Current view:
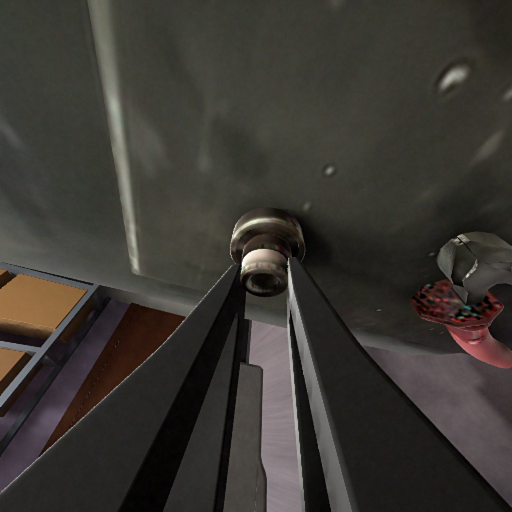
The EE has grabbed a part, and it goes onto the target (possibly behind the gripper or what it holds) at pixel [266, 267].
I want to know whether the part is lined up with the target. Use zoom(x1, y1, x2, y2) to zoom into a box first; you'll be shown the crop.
zoom(210, 190, 310, 290)
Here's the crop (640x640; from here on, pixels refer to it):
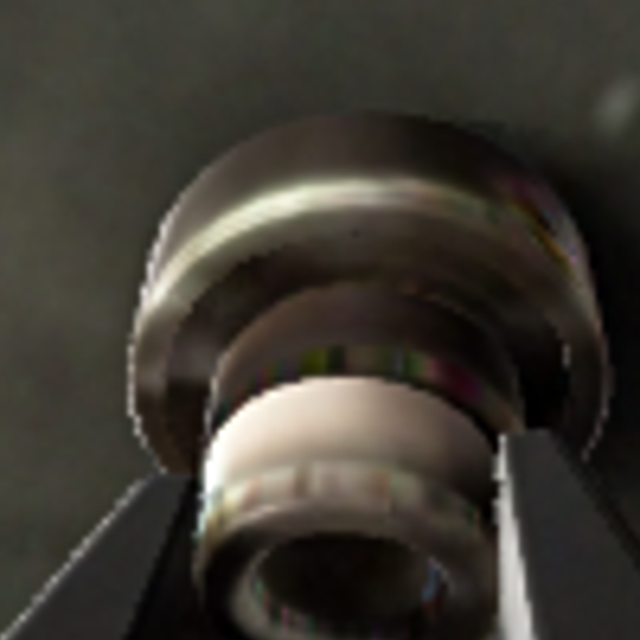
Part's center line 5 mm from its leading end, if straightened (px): (351, 545)
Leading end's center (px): (353, 474)
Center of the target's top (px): (363, 497)
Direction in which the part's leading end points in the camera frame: [0.07, -0.70, 0.71]
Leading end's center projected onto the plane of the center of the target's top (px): (354, 462)
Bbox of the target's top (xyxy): [199, 376, 531, 596]
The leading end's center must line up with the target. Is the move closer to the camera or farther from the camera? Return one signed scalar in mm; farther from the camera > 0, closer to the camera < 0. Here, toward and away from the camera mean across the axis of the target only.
3
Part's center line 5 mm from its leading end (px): (350, 544)
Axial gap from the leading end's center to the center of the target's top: 1 mm
